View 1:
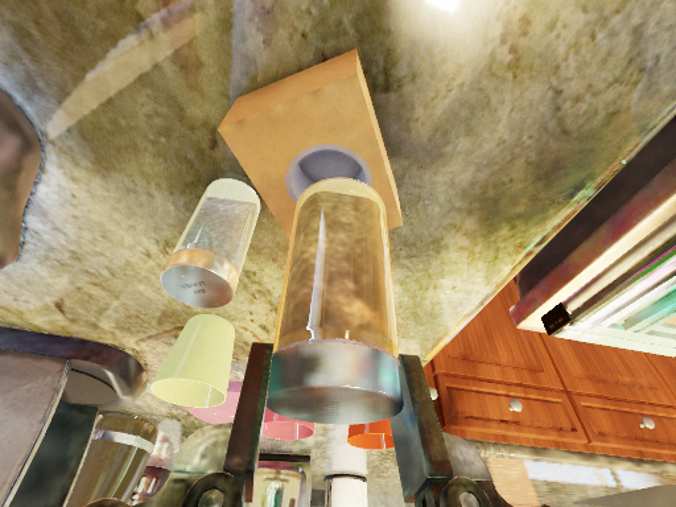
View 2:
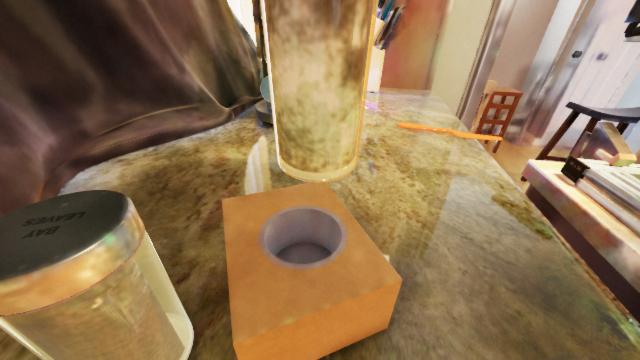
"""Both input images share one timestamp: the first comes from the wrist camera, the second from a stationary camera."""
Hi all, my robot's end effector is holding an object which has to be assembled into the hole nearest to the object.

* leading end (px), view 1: [340, 210]
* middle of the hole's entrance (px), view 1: [328, 184]
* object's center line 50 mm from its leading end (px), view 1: [337, 296]
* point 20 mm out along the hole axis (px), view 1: [327, 204]
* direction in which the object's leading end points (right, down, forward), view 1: [0.03, -0.77, 0.64]
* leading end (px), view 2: [317, 161]
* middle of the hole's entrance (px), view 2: [303, 232]
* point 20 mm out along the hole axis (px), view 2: [302, 206]
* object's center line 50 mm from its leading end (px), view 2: [318, 62]
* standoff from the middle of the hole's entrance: 42.0 mm
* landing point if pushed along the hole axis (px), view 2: [316, 219]
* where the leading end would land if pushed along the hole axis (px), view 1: [342, 166]
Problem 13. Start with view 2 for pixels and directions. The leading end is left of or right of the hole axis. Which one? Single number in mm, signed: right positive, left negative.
+8.3
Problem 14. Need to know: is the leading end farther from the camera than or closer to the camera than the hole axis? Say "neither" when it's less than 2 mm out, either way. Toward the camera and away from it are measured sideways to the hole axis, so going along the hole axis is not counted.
farther
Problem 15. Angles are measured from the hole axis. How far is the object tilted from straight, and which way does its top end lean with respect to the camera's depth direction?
5 degrees, top end toward the camera
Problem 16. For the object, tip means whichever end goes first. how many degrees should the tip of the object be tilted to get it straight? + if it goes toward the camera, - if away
+5°
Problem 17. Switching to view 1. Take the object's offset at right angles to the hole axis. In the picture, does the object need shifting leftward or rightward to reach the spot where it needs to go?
It needs shifting leftward.
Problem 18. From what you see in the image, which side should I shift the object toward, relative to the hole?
The left
